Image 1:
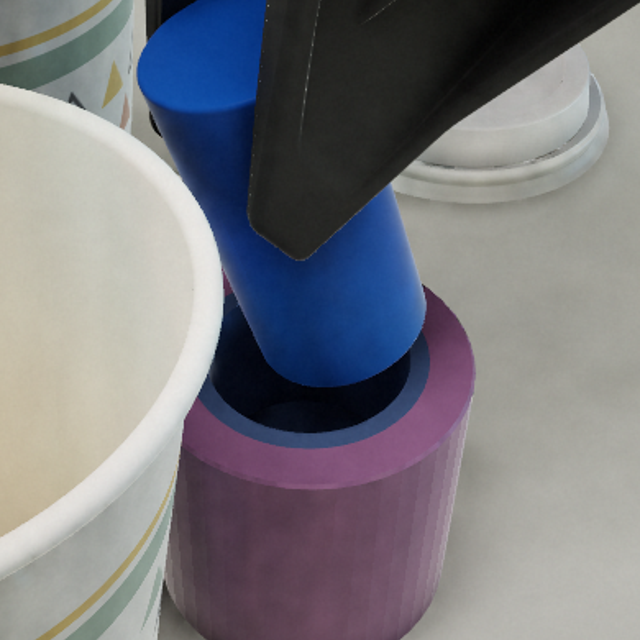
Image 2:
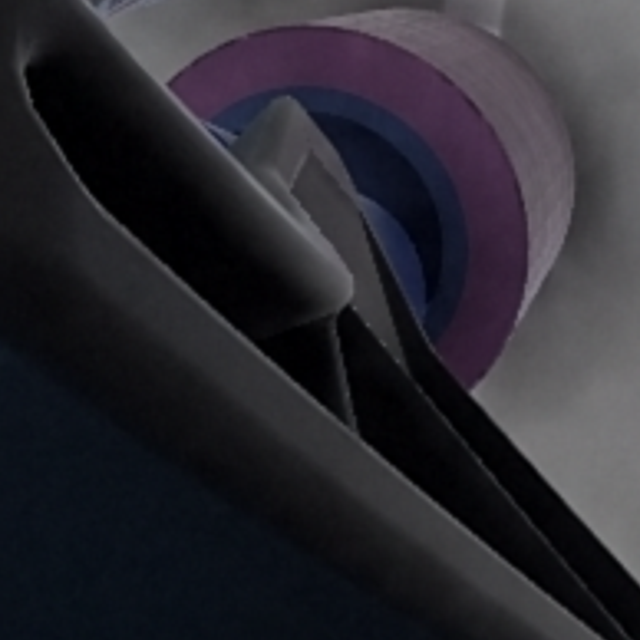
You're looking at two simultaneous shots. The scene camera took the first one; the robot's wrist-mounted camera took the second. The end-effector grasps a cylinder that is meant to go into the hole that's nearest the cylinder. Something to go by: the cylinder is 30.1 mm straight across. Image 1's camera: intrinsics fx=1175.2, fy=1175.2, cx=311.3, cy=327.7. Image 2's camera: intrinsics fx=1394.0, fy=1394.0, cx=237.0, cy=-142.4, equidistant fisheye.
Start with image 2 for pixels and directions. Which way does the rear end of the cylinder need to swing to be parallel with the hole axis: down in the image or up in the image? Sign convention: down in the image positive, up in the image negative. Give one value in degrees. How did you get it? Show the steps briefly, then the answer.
Leading end at [312, 298]
10 mm back along its center line: [287, 293]
If it were straight, that would be at [288, 317]
The difference has a component of 22.9 px up in the image
At about 7.85 px/mm, that's 22.9 / 7.85 = 2.9 mm
Its rear end leans asin(2.9 / 10) = 17° that way, so its leading end points down in the image
So: 17
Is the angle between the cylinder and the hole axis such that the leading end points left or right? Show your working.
Leading end at [312, 298]
10 mm back along its center line: [287, 293]
If it were straight, that would be at [288, 317]
The difference has a component of 2.3 px left
At about 7.88 px/mm, that's 2.3 / 7.88 = 0.3 mm
Its rear end leans asin(0.3 / 10) = 2° that way, so its leading end points right
So: right
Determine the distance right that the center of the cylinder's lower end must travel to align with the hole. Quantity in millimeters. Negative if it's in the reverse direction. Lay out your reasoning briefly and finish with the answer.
Leading end at [312, 298], hole at [308, 244]
Gap along the axis ≈ 5.6 mm
Pushed straight in, it lands at [324, 288]
Its miss has a component of 16.5 px right
Scale that way ≈ 7.3 px/mm
Offset = 16.5 / 7.3 = 2.3 mm
So: -2.3
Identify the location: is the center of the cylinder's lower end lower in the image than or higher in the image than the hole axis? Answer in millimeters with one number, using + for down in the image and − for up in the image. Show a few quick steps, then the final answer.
Leading end at [312, 298], hole at [308, 244]
Gap along the axis ≈ 5.6 mm
Pushed straight in, it lands at [324, 288]
Its miss has a component of 43.4 px down in the image
Scale that way ≈ 7.3 px/mm
Offset = 43.4 / 7.3 = 5.9 mm
So: 5.9
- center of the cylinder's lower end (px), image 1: [342, 320]
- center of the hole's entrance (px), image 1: [308, 355]
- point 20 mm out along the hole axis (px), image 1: [311, 268]
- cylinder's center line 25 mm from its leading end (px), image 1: [303, 217]
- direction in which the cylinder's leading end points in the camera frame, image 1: [0.26, 0.65, 0.71]
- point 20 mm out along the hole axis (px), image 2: [259, 277]
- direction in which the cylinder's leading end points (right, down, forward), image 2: [0.35, 0.35, 0.87]
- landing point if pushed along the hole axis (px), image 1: [340, 343]
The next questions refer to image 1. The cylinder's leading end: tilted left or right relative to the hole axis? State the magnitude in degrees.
right, 16°
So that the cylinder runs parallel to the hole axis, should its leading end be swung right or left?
left
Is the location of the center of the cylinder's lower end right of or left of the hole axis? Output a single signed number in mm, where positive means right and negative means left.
5.5
